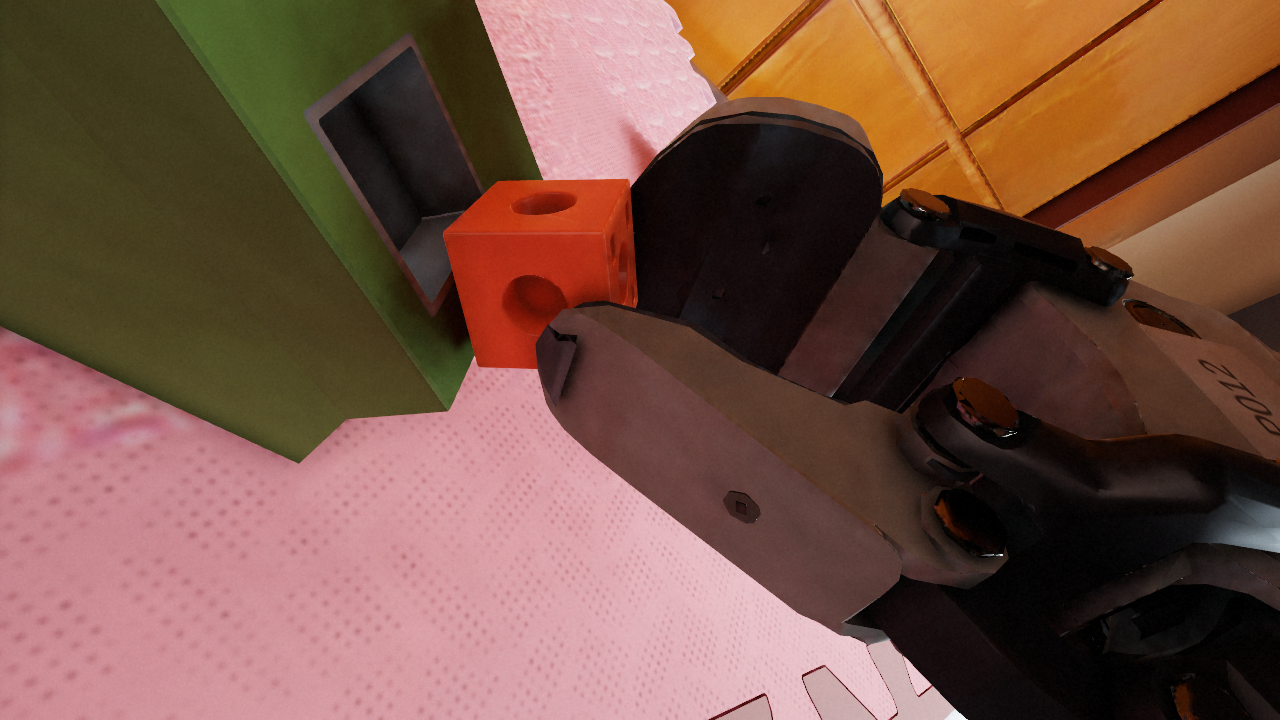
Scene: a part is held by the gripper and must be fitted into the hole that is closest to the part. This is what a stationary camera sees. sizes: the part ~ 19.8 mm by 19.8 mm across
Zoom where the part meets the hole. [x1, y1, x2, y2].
[90, 0, 730, 640]
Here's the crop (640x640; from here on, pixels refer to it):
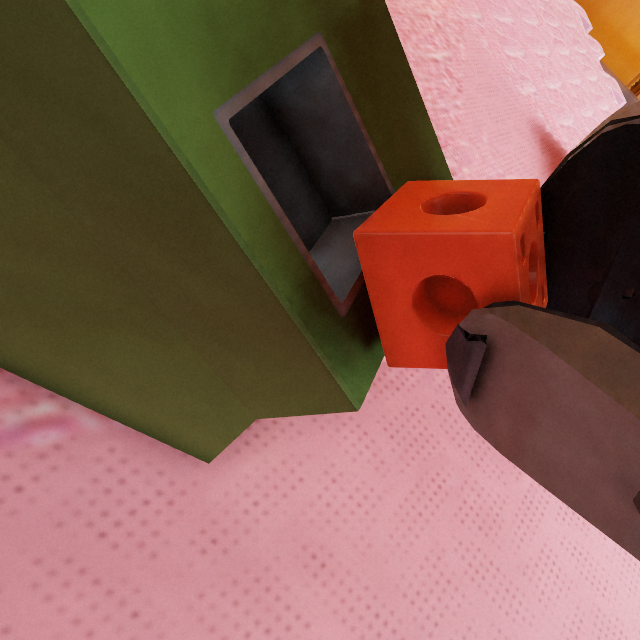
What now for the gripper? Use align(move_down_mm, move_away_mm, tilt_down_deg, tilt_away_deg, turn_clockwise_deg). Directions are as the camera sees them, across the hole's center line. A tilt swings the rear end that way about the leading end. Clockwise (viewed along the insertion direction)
align(-13.9, -4.2, -8, -4, -10)
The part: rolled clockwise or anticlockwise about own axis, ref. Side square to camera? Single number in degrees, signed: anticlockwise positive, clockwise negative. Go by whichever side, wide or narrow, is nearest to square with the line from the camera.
26
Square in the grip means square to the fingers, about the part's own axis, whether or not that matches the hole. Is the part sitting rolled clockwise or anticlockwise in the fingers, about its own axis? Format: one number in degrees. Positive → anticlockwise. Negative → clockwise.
-7
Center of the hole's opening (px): (331, 174)
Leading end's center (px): (397, 271)
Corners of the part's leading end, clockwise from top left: (350, 231), (406, 180), (430, 299), (386, 368)
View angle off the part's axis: 67°
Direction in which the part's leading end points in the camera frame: [-0.99, -0.03, 0.14]
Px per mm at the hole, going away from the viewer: 4.3
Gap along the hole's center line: 3.7 mm
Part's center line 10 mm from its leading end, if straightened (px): (462, 262)
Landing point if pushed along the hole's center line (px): (373, 274)
